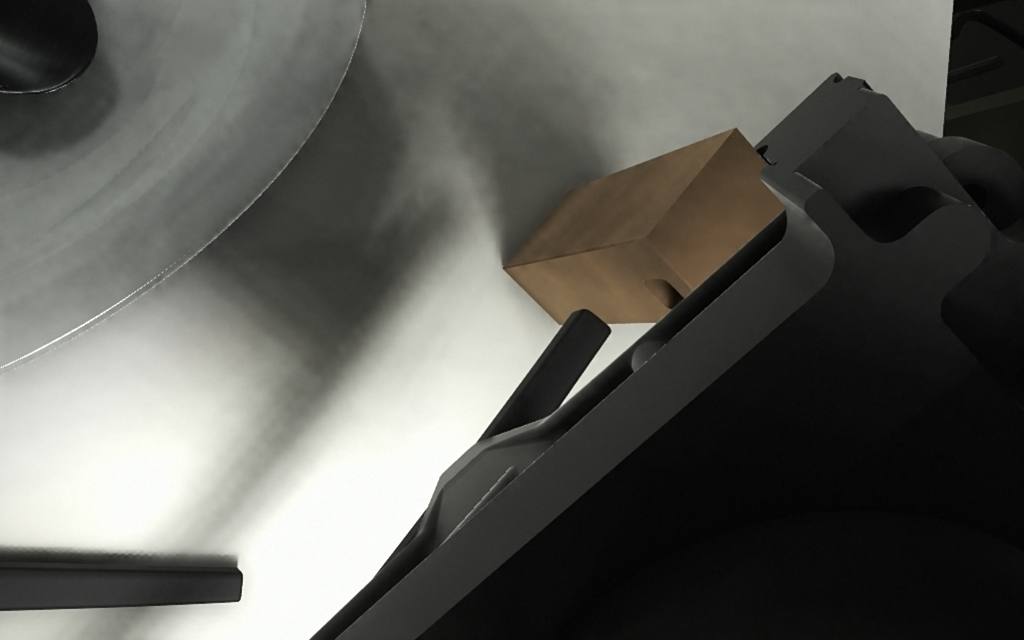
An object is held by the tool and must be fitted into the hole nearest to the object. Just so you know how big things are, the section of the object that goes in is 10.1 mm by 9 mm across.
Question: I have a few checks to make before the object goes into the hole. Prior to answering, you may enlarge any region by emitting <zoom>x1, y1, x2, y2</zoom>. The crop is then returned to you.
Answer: <zoom>460, 210, 750, 500</zoom>
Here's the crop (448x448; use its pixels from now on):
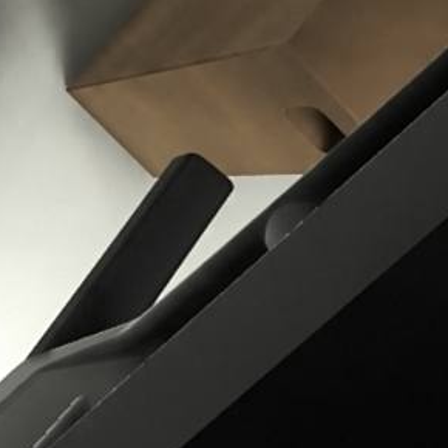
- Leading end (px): [205, 170]
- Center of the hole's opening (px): [319, 130]
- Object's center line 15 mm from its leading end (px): [148, 249]
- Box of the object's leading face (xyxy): [175, 149, 236, 190]
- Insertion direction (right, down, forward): [0.63, -0.74, 0.25]
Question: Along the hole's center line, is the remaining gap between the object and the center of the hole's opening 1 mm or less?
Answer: No
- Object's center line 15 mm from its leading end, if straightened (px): [144, 245]
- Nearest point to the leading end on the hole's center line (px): [257, 207]
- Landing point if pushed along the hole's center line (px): [267, 94]
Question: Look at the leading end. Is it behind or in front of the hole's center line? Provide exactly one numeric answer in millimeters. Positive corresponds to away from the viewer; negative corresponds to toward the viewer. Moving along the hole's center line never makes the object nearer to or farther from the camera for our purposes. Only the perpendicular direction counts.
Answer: 1.5
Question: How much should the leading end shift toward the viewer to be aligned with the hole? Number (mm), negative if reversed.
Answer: 1.5
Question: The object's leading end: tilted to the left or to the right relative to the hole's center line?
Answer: Left
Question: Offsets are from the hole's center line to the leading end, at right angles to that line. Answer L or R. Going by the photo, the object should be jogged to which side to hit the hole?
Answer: R
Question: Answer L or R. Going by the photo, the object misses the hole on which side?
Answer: L
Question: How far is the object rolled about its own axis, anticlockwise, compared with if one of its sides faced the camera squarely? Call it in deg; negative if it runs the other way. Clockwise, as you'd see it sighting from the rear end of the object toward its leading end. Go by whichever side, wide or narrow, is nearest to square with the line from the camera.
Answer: -14
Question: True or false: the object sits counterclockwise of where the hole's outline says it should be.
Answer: True.
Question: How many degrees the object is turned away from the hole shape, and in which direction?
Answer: 7° counterclockwise
